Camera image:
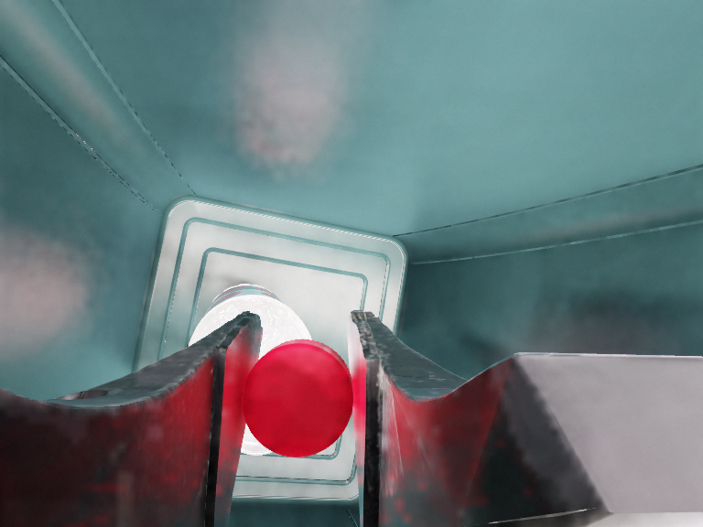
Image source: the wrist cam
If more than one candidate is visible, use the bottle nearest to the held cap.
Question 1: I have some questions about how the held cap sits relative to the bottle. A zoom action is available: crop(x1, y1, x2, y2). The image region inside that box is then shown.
crop(160, 247, 440, 527)
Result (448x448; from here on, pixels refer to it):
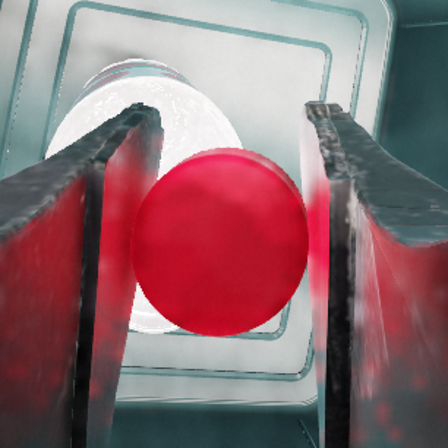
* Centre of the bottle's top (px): (161, 273)
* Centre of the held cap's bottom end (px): (226, 230)
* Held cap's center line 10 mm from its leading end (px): (221, 241)
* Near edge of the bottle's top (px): (143, 216)
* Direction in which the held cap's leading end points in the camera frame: [-0.02, 0.09, 1.00]
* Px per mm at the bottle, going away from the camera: 4.8
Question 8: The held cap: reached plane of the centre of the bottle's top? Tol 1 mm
No
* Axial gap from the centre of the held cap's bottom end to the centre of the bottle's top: 12.1 mm
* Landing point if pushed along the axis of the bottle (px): (217, 213)
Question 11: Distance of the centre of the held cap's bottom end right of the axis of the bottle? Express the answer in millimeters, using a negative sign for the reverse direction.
14.5
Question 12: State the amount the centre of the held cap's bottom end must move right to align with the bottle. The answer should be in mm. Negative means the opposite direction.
-14.5
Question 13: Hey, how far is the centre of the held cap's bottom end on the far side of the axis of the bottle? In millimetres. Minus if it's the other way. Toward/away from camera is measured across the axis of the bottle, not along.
-7.8
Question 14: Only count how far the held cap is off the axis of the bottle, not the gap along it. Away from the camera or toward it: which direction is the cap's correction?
Away from the camera.
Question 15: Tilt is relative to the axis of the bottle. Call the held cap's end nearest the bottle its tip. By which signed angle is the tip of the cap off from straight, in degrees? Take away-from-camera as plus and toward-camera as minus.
+10°
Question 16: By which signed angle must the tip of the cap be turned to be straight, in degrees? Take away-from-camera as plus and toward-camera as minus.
-10°
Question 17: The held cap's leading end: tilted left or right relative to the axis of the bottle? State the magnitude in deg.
Right, 11°
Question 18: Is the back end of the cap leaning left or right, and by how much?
Left, 11°
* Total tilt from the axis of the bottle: 15°
